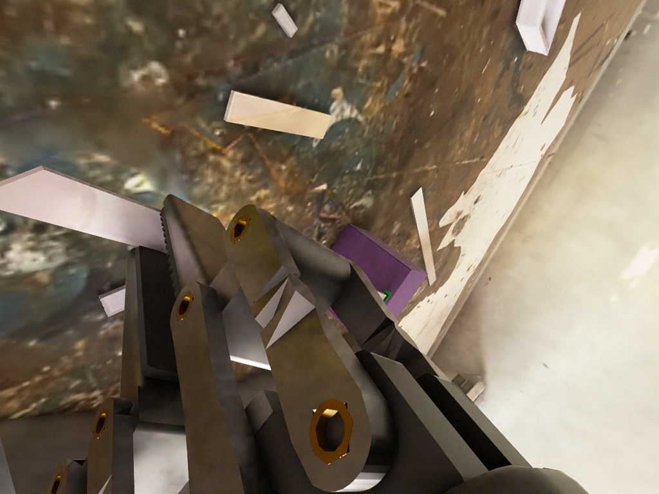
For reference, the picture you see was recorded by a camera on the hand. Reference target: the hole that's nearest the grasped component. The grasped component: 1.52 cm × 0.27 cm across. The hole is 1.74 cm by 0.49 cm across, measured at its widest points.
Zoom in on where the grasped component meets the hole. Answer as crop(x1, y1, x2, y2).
crop(340, 260, 440, 360)
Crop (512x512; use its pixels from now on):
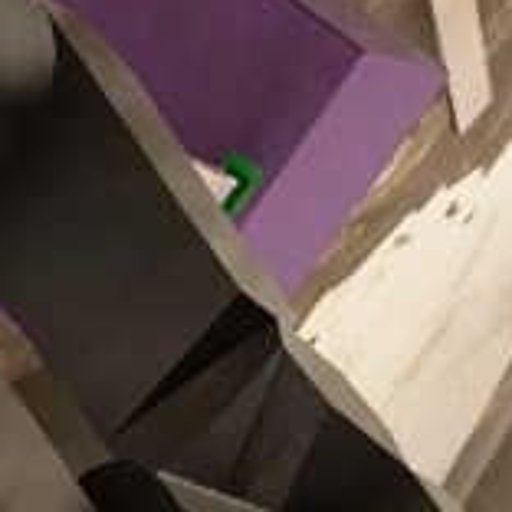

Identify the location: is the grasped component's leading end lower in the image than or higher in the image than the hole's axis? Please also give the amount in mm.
Higher, 0.3 mm

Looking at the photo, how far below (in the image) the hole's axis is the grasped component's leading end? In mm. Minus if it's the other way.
-0.3

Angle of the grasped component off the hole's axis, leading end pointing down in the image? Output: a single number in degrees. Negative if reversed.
7

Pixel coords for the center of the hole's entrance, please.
(210, 215)

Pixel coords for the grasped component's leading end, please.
(202, 213)

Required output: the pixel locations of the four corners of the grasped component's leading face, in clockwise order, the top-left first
(225, 170), (237, 181), (179, 256), (168, 245)

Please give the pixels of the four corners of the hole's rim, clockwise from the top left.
(229, 162), (252, 180), (191, 268), (169, 249)

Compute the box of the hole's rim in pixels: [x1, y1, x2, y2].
[169, 162, 252, 268]

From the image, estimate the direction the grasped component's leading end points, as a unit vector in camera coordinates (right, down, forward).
[0.52, 0.25, 0.82]

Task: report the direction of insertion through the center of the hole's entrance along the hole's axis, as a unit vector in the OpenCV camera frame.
[0.53, 0.14, 0.84]

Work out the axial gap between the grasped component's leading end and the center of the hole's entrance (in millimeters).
2.1 mm

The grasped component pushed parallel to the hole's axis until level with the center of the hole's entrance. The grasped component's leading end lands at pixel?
(208, 213)

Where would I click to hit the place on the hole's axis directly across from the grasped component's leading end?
(205, 215)
